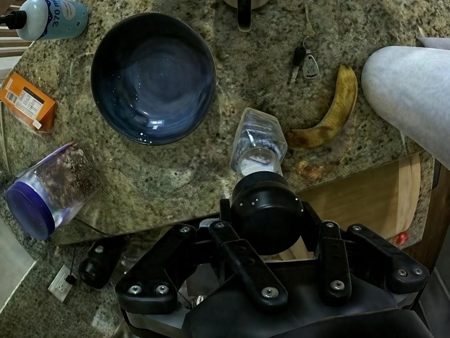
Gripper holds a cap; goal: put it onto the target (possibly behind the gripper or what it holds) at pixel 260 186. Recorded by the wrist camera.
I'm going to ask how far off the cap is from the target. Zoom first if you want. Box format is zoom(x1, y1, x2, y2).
zoom(200, 100, 350, 250)
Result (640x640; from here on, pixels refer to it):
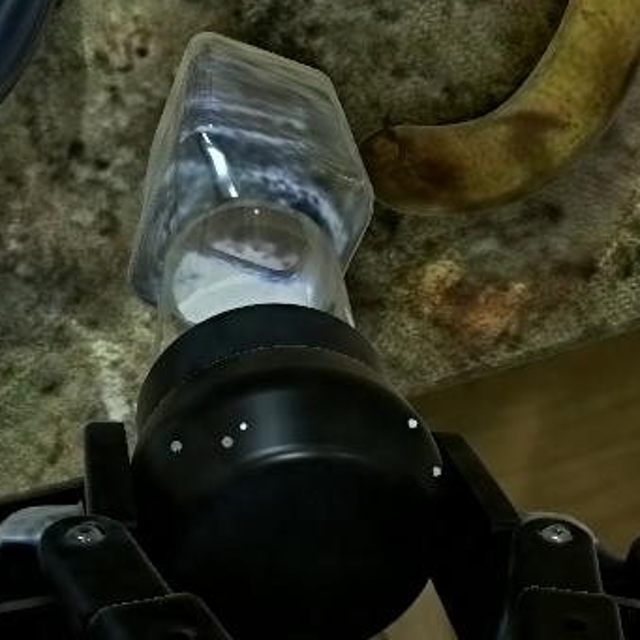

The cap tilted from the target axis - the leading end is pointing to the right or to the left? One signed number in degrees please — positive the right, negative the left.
-5

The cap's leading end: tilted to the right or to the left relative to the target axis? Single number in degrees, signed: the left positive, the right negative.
5

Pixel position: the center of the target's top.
(256, 369)

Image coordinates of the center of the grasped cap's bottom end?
(264, 416)

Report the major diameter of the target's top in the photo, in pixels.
198 px

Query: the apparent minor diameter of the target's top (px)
167 px

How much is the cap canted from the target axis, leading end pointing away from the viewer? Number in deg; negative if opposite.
1

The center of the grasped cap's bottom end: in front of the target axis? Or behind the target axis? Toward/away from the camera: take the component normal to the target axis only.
In front

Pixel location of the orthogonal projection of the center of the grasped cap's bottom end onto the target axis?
(260, 447)

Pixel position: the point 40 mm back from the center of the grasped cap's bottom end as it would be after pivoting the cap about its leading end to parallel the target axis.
(271, 568)

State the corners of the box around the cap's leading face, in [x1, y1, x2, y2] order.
[135, 302, 389, 516]

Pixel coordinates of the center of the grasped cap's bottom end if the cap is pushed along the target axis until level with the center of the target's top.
(260, 341)

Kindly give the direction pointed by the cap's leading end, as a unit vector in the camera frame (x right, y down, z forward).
[0.01, -0.45, 0.89]

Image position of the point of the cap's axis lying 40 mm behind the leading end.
(296, 563)
